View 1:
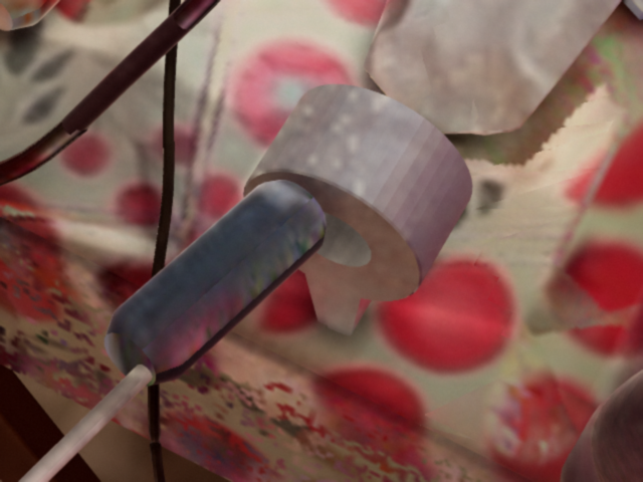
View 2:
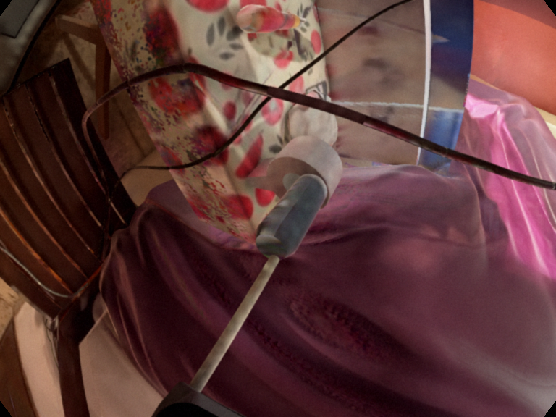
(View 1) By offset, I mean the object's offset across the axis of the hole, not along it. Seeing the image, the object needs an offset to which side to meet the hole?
The right

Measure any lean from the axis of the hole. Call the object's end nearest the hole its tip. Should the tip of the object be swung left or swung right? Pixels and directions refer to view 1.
It should be swung left.

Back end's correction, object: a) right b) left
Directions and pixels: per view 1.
a

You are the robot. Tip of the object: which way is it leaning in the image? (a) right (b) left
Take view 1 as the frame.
a

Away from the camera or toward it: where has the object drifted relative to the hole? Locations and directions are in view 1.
Toward it

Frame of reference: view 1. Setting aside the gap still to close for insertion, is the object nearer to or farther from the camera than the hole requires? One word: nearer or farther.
nearer

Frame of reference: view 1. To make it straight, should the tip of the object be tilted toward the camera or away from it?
The tip should be tilted 5.5° toward the camera.

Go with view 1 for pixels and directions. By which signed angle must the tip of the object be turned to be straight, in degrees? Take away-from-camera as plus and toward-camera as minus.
-5.5°

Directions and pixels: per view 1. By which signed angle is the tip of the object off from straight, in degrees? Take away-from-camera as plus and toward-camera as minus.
+5.5°
